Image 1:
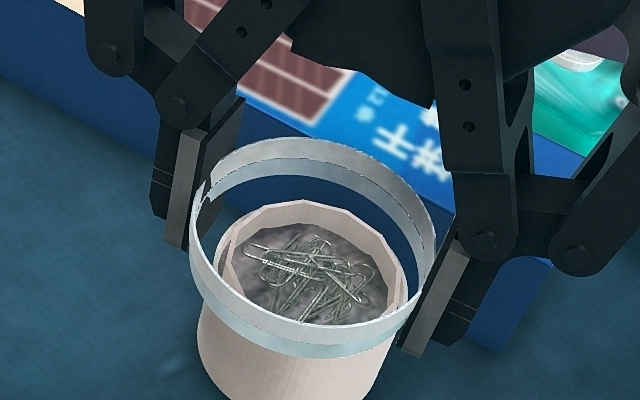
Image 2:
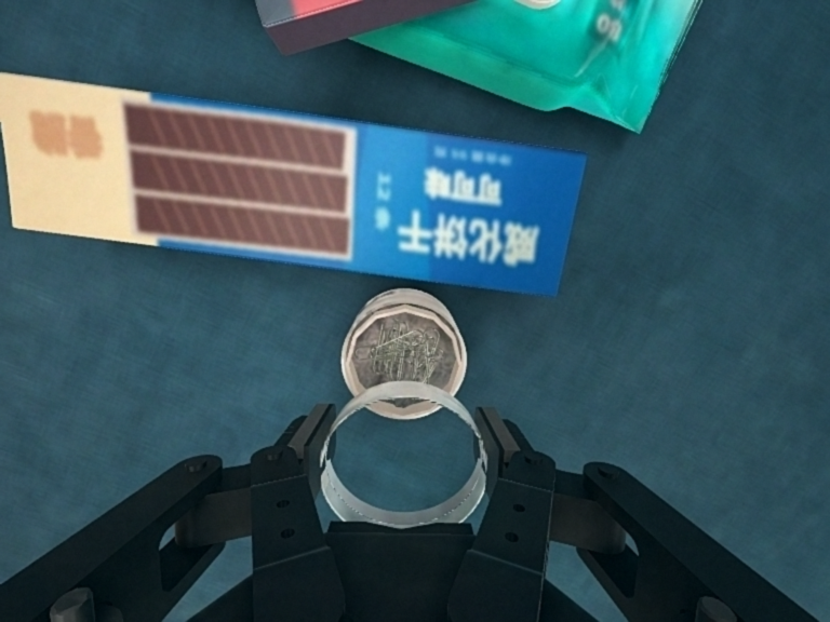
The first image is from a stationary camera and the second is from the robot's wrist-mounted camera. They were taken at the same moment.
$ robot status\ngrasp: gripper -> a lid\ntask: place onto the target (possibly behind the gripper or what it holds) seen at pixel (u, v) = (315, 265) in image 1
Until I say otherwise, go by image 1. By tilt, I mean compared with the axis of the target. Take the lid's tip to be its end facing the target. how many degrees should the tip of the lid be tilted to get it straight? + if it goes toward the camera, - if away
+2°
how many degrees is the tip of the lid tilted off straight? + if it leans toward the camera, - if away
-2°
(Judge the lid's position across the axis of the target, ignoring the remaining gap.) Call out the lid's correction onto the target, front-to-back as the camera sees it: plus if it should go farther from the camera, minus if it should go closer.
+23.5 mm
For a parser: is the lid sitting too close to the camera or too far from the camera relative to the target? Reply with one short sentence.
It is too close to the camera.
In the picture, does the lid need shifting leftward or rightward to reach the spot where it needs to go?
It needs shifting rightward.
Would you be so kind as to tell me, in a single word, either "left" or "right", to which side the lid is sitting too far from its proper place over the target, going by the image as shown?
left
